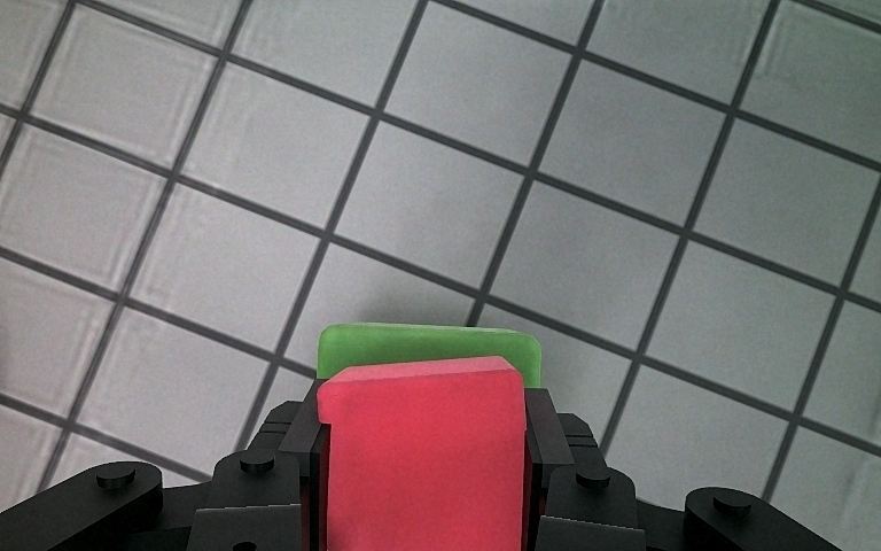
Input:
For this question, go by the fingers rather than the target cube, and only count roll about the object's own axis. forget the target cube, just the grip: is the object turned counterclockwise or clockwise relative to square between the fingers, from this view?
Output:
counterclockwise
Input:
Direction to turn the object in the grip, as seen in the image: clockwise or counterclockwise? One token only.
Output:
clockwise
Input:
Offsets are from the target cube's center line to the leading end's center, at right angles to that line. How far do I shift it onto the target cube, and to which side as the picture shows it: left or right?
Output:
1.1 mm to the left
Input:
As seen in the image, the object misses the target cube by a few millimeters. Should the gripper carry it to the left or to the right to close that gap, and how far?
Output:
To the left, 1.1 mm
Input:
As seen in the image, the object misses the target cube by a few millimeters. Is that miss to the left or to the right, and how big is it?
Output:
To the right, 1.1 mm
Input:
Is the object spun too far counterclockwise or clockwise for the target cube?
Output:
Counterclockwise
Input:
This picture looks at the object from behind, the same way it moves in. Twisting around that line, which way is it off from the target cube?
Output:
Counterclockwise.
